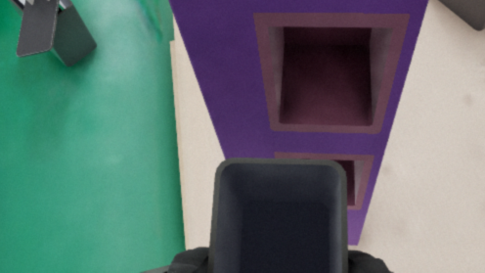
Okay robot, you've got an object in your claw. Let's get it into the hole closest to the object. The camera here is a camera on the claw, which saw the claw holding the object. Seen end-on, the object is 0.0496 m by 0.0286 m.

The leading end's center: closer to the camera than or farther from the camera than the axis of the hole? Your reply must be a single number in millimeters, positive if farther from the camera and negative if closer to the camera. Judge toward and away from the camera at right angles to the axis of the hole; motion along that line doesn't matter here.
2.0
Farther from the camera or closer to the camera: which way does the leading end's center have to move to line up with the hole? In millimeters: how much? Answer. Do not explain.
closer, 2.0 mm
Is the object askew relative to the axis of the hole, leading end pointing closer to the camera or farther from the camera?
closer
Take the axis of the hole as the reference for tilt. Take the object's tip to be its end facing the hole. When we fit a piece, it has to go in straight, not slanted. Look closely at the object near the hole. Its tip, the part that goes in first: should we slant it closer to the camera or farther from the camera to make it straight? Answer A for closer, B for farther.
B
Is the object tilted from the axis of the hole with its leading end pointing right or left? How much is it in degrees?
left, 1°
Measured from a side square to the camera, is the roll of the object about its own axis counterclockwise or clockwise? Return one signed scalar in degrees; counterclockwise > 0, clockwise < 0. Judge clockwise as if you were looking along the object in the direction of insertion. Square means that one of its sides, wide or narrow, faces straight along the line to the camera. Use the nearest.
2
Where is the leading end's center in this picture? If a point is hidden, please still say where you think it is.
(284, 181)
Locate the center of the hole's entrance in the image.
(327, 83)
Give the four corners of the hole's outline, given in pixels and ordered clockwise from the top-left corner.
(267, 26), (393, 27), (372, 126), (279, 123)
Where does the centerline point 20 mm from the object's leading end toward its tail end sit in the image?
(281, 261)
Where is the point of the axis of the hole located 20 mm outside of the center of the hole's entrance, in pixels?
(326, 146)
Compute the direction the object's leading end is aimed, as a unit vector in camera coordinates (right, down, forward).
[0.03, -0.93, 0.36]
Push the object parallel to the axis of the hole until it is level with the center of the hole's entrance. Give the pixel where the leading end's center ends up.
(289, 85)
